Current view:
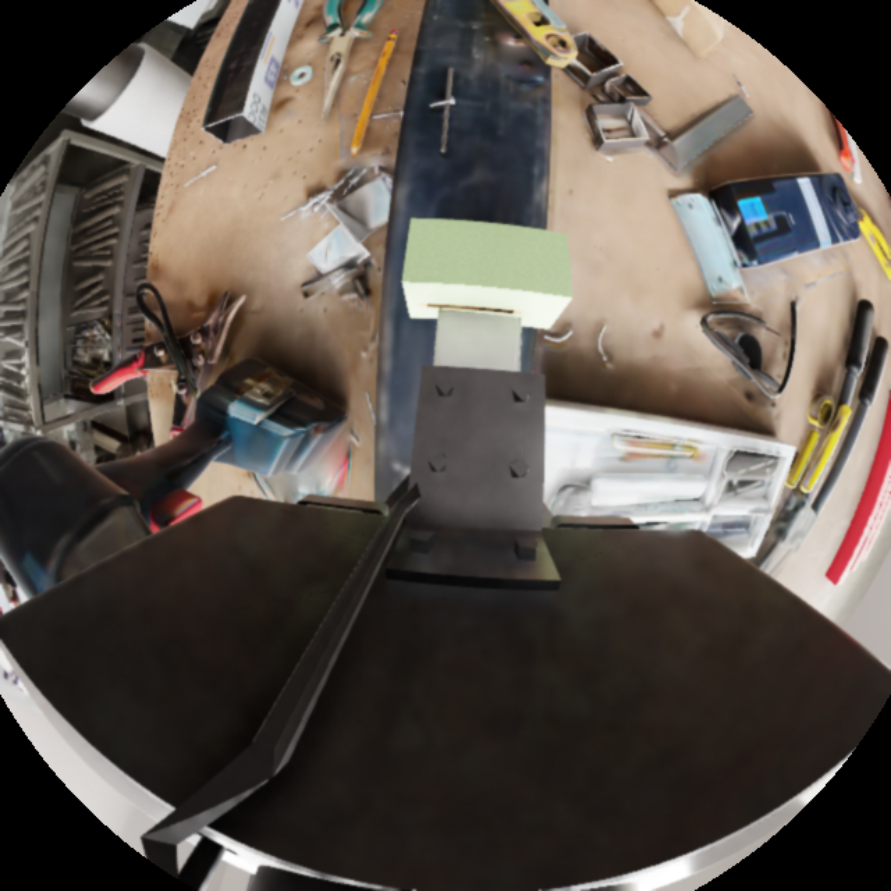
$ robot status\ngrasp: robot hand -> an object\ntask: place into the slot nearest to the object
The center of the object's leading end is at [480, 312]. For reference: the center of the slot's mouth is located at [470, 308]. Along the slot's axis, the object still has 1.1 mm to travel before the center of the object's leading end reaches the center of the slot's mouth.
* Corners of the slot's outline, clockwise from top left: [426, 303], [514, 310], [513, 313], [427, 306]
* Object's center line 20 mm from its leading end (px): [478, 350]
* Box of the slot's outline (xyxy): [426, 303, 514, 313]
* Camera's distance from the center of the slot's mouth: 17.3 cm
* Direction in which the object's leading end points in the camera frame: [0.07, -1.00, 0.02]
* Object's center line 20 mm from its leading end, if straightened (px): [478, 350]
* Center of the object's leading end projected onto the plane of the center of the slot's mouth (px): [480, 310]
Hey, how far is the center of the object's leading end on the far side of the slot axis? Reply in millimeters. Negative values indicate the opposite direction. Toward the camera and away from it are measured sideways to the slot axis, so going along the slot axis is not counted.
1.7
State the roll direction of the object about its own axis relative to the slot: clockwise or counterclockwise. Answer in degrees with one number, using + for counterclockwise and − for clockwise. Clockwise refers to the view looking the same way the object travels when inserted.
2.7
